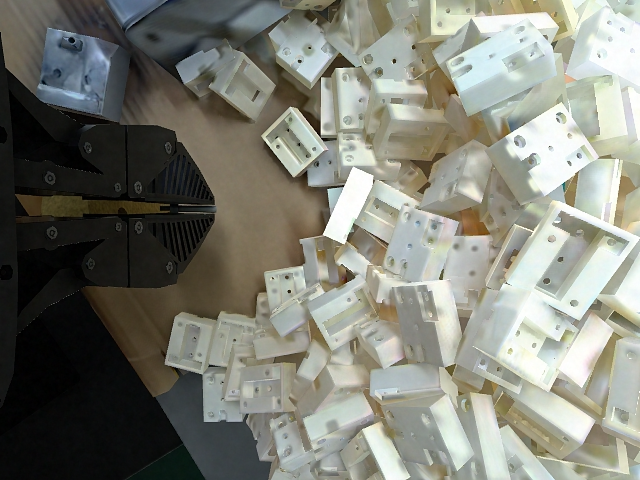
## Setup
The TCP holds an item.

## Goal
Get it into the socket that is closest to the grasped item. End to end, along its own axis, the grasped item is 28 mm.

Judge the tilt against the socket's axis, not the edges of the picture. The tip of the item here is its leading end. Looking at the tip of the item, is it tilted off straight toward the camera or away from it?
Toward
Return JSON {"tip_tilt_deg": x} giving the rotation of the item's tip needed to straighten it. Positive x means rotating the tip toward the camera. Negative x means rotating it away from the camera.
{"tip_tilt_deg": -19}
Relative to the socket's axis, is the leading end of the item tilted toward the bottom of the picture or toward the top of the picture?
Up
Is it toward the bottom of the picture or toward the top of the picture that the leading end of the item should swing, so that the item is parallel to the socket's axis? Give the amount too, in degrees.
Down, 12°
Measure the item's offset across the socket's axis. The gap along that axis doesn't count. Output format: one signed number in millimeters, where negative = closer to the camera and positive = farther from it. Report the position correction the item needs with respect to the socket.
4
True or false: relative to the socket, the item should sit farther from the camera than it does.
True
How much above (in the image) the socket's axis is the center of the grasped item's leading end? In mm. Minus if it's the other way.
1
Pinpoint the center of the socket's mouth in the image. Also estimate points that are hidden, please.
(123,215)
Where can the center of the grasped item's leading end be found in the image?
(160,208)
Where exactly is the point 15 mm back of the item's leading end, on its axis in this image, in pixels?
(190,209)
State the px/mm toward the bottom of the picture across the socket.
1.9
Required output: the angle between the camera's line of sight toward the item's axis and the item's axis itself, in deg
84°
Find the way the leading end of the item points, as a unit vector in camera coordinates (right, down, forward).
[-0.96, -0.01, -0.29]
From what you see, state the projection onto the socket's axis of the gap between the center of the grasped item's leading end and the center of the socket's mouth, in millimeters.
22 mm
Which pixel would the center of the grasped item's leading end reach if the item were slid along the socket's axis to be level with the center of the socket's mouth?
(119,214)
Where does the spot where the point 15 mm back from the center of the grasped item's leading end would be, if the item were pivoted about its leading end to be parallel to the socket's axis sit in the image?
(188,203)
